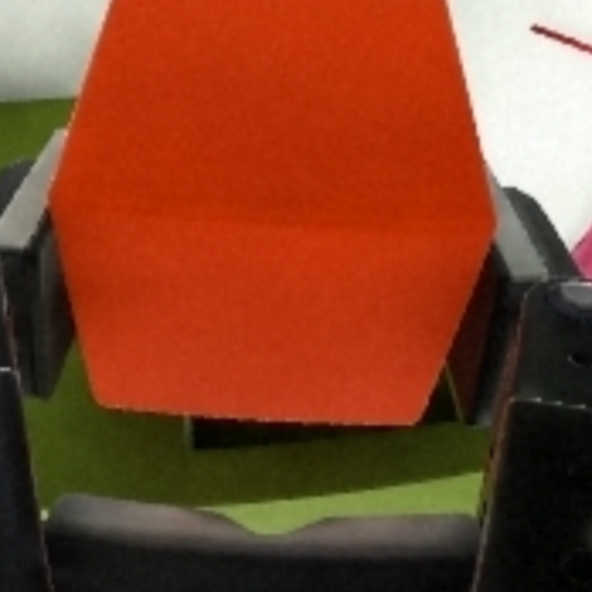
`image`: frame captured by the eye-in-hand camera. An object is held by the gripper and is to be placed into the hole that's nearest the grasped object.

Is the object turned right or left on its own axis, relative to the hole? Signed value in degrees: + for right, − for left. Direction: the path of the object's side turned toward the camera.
-7
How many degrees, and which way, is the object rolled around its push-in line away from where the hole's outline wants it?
7° clockwise.
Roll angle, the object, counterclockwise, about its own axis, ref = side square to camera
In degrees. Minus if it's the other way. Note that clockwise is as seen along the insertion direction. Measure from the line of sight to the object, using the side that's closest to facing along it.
+1
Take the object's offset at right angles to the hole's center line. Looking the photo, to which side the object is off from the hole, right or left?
Left
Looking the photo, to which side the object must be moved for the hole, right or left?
Right
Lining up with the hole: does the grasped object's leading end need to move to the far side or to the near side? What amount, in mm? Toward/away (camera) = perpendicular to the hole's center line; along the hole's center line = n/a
Far side, 7 mm
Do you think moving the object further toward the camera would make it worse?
Yes
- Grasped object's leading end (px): (263, 294)
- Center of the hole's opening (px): (314, 322)
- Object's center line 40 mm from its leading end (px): (276, 122)
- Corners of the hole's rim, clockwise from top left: (179, 234), (417, 210), (475, 417), (184, 452)
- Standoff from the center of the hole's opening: 19 mm
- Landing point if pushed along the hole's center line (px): (269, 354)
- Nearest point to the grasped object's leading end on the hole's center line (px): (312, 260)
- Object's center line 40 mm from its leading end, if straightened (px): (245, 119)
